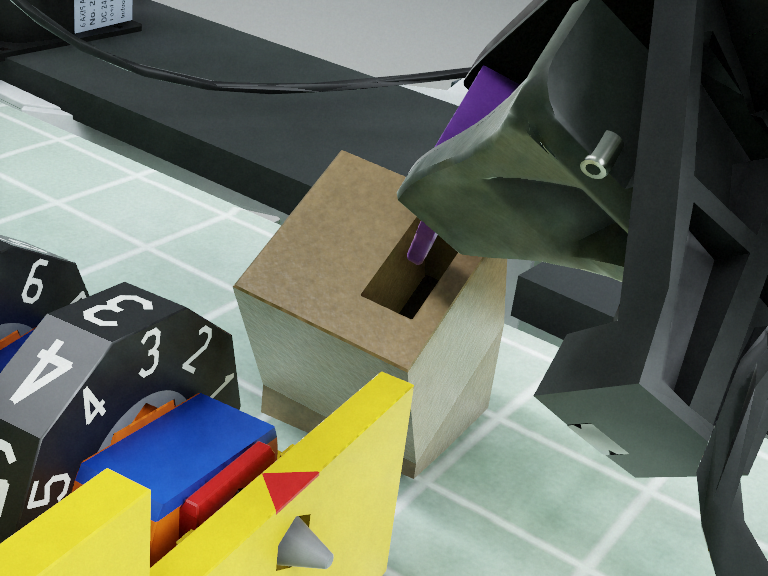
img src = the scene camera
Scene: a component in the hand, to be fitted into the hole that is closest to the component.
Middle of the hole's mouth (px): (417, 262)
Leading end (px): (433, 225)
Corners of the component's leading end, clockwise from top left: (448, 184), (462, 192), (419, 268), (404, 260)
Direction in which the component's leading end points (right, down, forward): [-0.16, 0.39, 0.91]
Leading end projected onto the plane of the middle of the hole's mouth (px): (434, 234)
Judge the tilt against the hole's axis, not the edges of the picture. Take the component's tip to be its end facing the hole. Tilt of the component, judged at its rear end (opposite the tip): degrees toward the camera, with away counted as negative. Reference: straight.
11.2°
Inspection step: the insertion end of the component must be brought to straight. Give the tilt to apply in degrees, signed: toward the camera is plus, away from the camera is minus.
11.2°
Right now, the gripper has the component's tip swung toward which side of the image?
Left
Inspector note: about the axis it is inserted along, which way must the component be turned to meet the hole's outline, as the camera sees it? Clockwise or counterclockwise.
clockwise
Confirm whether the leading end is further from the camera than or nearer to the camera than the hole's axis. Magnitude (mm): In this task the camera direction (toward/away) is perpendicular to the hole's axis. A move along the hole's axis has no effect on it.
8.2 mm further
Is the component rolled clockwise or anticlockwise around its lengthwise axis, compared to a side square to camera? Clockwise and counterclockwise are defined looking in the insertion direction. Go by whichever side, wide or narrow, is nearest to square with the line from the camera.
Clockwise
